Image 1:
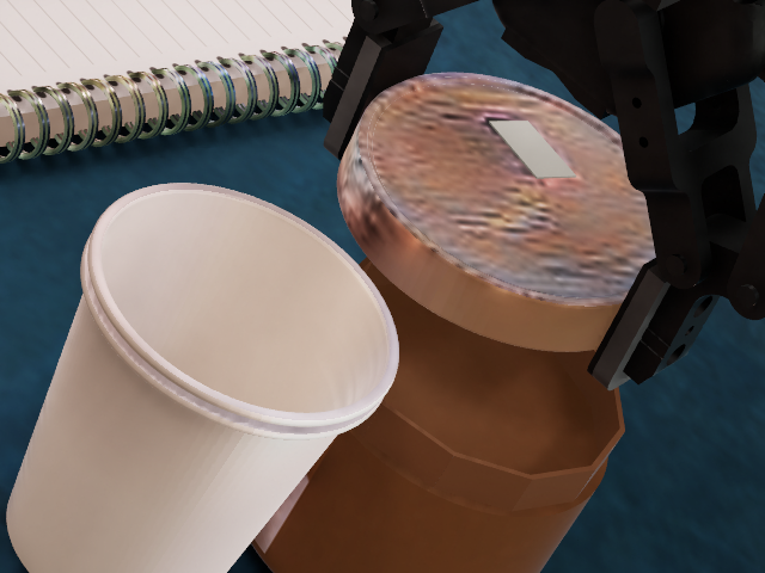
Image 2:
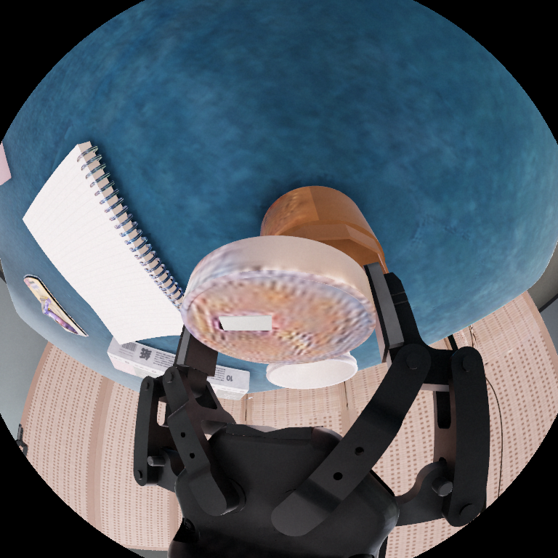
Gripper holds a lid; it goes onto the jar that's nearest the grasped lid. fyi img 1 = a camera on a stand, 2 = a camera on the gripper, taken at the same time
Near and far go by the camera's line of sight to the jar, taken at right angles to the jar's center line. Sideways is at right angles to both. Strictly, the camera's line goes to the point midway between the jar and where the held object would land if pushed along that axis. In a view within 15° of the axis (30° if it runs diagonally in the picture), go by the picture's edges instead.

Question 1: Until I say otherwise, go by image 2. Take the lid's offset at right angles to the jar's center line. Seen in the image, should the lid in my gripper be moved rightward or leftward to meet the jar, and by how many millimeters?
Rightward, 23.8 mm
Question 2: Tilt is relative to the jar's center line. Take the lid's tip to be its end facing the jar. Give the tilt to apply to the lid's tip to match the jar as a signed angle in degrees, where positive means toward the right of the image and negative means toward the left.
-2°
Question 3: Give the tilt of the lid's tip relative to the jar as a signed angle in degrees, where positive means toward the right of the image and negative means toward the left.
+2°
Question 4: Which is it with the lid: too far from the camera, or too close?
Too close to the camera, 13.8 mm.
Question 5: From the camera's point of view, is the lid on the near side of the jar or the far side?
The near side.
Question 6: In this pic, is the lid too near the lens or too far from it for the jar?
Too near
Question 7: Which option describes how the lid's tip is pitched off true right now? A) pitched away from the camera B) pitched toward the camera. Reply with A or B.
B
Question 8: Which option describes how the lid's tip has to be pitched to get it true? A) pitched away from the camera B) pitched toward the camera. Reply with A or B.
A
